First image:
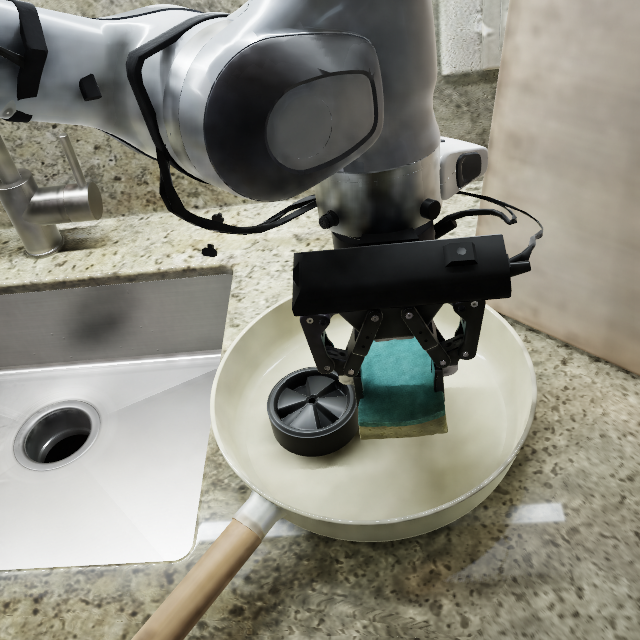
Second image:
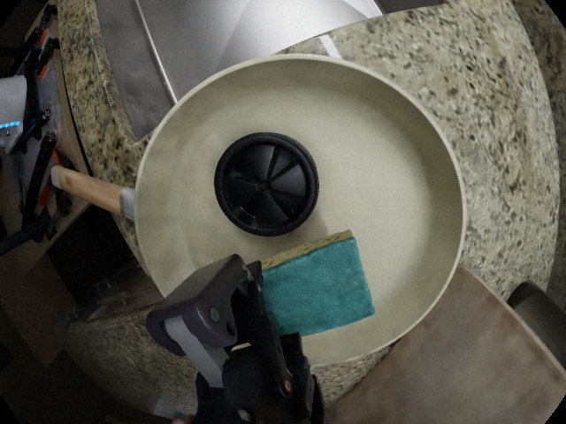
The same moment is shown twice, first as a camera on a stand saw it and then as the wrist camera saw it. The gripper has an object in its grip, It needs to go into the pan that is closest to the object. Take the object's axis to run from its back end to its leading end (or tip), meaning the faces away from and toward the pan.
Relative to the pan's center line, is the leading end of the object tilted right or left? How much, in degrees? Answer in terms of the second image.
0°
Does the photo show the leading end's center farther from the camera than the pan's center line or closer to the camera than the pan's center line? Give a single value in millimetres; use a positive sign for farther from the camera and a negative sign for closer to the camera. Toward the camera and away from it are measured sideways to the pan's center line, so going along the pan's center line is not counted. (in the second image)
28.2
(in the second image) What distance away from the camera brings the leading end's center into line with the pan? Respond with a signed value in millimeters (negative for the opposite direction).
-28.2
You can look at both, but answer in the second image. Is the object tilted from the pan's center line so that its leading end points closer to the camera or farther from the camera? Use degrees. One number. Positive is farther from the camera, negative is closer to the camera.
0
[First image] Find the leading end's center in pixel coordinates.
(398, 384)
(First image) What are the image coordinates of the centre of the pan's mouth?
(368, 379)
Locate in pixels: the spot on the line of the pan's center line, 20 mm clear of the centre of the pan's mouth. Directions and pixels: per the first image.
(367, 363)
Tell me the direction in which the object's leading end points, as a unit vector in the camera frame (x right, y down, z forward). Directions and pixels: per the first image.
[0.13, 0.72, 0.68]
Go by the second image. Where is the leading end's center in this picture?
(292, 290)
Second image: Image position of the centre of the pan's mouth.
(292, 258)
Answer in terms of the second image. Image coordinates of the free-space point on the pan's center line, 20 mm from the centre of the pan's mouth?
(289, 272)
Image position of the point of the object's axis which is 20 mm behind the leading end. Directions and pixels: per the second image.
(290, 306)
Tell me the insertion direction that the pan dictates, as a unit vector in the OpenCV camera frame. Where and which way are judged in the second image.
[0.12, -0.32, 0.94]
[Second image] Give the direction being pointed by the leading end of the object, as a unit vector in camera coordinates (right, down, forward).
[0.12, -0.31, 0.94]
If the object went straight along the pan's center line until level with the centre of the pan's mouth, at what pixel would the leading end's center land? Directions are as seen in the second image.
(292, 288)
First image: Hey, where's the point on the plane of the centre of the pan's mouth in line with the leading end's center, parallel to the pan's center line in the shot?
(399, 386)
